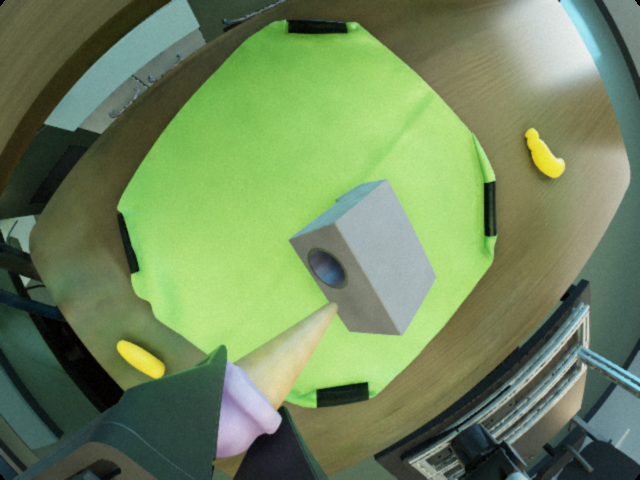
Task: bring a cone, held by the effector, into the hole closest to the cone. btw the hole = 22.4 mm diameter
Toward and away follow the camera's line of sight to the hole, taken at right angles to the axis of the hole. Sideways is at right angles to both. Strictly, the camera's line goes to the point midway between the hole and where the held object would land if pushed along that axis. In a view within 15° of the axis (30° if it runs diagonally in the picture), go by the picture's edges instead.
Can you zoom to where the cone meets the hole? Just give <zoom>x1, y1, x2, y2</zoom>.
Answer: <zoom>180, 220, 390, 430</zoom>
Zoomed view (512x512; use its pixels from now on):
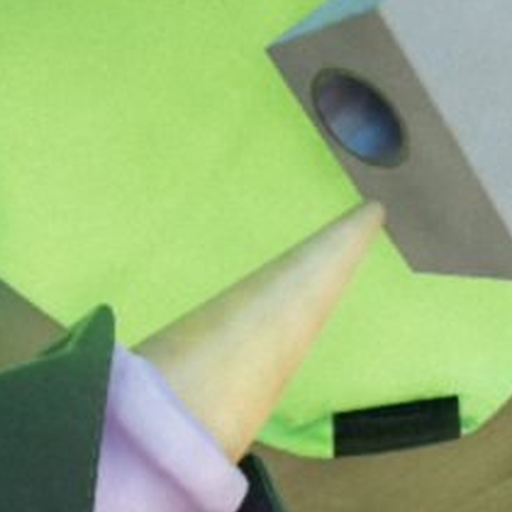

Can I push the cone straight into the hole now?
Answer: No. Tilt the cone's tail end 6° closer to the camera, pivoting on its leading end. Move the cone 15 mm left and 3 mm closer to the camera. Then push it straight in.
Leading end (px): (379, 203)
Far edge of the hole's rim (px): (340, 141)

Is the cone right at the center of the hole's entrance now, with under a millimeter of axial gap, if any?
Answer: No
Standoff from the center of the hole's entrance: 9 mm
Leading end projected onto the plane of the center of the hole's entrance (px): (405, 175)
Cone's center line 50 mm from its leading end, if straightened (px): (206, 384)
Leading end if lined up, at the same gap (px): (330, 146)
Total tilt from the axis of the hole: 6°
